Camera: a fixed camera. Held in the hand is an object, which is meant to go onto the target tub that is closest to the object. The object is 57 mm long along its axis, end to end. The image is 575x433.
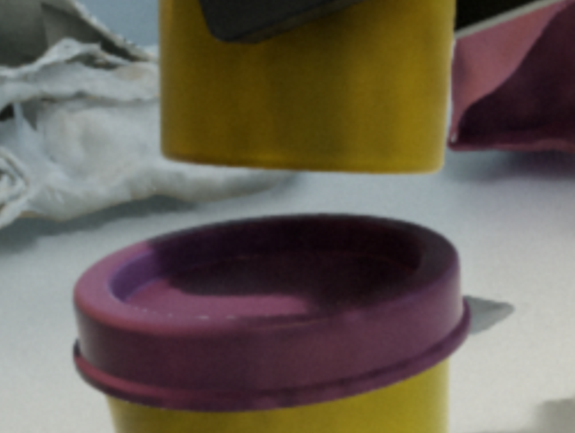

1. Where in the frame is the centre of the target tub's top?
(267, 263)
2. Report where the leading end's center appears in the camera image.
(302, 167)
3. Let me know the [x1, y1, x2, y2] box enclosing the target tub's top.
[70, 211, 455, 329]
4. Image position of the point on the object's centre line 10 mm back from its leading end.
(305, 88)
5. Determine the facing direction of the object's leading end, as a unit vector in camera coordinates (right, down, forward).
[-0.05, 0.99, 0.16]
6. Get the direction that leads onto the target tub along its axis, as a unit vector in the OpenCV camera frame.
[0.06, 0.93, 0.37]
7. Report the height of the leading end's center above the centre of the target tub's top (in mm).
8.3
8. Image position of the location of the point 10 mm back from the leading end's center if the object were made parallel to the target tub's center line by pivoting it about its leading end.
(295, 89)
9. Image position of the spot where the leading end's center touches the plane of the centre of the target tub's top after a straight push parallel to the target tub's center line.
(309, 229)
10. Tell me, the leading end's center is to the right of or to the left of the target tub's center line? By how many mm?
5.7 mm right
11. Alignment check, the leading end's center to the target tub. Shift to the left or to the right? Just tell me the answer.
Left
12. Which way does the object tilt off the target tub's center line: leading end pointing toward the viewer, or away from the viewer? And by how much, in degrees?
12° toward
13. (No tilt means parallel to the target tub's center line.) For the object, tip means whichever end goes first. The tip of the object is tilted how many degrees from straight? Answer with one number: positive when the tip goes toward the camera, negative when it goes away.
+12°
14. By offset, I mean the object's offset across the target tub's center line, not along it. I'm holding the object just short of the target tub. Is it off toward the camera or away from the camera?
It's off away from the camera.
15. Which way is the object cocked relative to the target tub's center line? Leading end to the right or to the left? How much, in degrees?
8° left
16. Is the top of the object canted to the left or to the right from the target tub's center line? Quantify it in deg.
8° right
